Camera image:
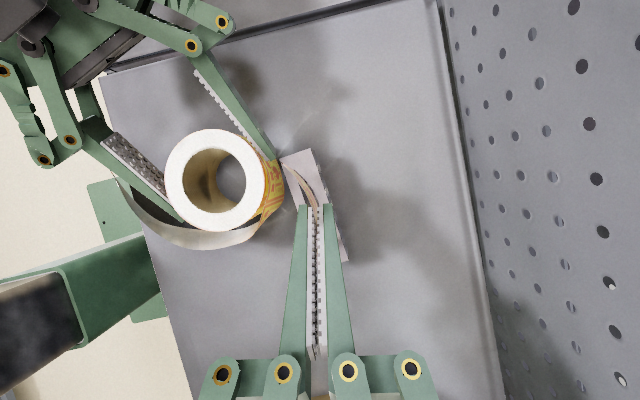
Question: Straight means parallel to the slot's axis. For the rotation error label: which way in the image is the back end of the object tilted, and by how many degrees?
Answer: Right, 1.6°
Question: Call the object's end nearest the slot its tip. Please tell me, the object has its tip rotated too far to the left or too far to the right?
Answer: Too far to the left.
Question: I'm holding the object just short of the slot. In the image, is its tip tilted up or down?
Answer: Down
